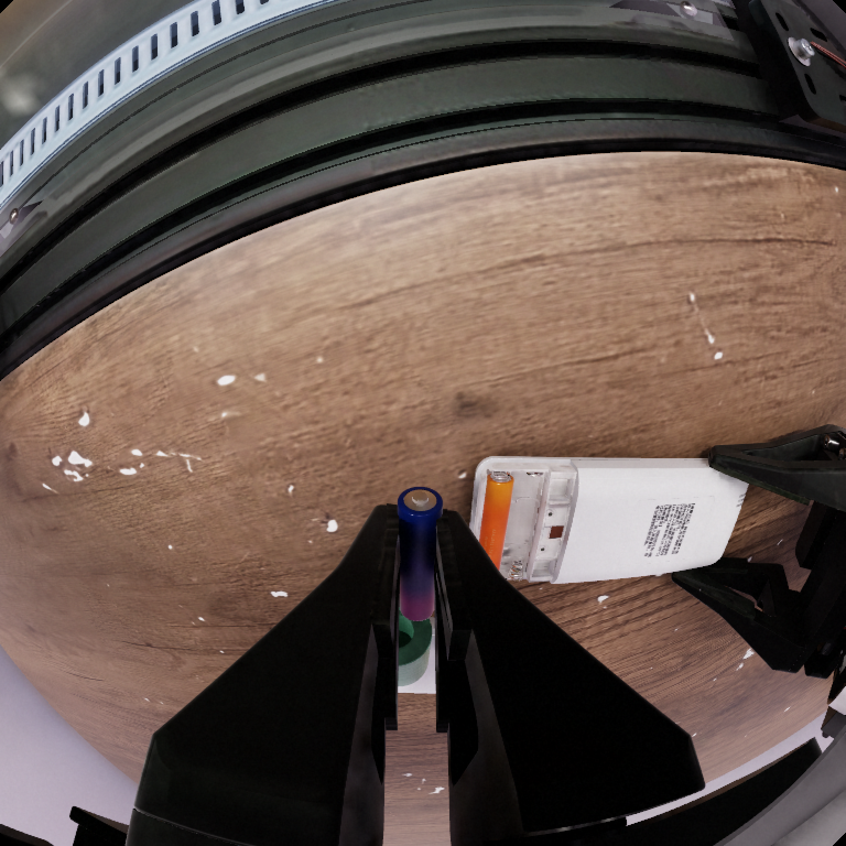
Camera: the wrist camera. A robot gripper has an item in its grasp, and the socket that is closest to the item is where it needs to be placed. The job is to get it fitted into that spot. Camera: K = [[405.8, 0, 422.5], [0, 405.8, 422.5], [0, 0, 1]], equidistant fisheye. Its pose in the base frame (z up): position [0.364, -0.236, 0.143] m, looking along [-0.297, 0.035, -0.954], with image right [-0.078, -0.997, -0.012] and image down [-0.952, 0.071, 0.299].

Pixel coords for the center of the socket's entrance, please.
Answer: (394, 631)
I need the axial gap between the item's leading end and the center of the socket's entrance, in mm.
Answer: 10 mm
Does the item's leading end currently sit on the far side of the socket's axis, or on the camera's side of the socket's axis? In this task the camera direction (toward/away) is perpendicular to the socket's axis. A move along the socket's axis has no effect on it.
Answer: Far side
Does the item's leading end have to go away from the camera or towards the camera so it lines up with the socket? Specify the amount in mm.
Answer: Towards, 4 mm
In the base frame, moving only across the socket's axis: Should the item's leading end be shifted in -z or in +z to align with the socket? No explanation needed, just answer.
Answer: +z
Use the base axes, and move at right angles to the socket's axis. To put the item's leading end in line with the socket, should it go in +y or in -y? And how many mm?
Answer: +y, 7 mm
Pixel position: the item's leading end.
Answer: (416, 608)
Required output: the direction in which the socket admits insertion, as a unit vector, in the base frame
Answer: [-0.90, 0.10, -0.42]
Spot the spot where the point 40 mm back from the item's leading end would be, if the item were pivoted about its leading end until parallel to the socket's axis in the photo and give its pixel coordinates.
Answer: (418, 540)
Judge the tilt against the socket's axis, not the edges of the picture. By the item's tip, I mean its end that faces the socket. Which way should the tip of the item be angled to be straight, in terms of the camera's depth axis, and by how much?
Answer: Away from the camera, 12°
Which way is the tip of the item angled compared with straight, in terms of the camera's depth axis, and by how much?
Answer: Toward the camera, 12°
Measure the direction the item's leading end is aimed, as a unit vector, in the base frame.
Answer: [-0.97, 0.11, -0.23]
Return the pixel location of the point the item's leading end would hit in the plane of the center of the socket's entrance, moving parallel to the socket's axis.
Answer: (416, 619)
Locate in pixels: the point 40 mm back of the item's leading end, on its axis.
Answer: (419, 511)
